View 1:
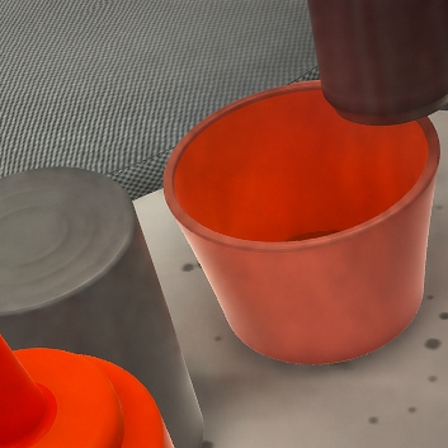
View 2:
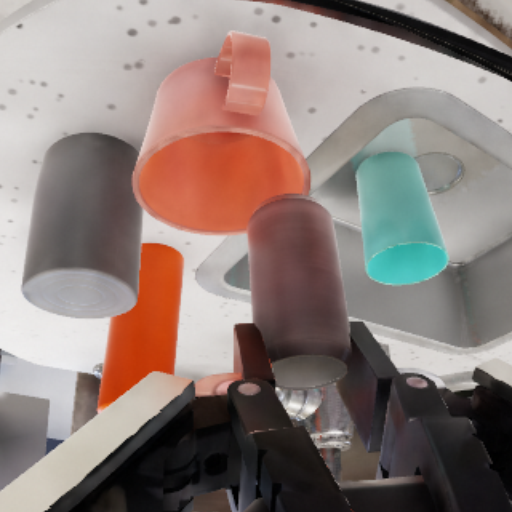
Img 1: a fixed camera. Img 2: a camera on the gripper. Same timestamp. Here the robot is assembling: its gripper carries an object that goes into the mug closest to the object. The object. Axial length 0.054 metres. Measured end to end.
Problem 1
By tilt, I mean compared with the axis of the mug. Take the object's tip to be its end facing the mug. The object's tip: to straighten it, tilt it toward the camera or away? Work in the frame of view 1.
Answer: Away, by 5°.
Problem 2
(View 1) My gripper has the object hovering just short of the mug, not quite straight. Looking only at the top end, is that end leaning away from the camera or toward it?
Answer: Away from the camera.
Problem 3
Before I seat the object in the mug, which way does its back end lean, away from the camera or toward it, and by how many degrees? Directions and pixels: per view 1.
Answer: Away from the camera, by 5 degrees.
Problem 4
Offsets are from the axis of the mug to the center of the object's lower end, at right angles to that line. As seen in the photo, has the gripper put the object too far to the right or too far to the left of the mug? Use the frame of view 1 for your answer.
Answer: It has put it too far to the right.
